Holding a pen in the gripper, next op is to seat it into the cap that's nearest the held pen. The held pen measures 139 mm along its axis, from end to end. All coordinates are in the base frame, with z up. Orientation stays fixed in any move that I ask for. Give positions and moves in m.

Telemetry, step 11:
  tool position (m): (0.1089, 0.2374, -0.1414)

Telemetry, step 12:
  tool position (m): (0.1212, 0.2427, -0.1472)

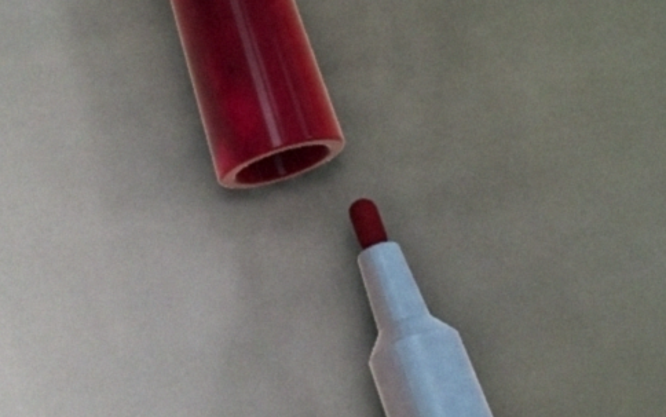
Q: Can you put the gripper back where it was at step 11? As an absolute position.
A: (0.1089, 0.2374, -0.1414)
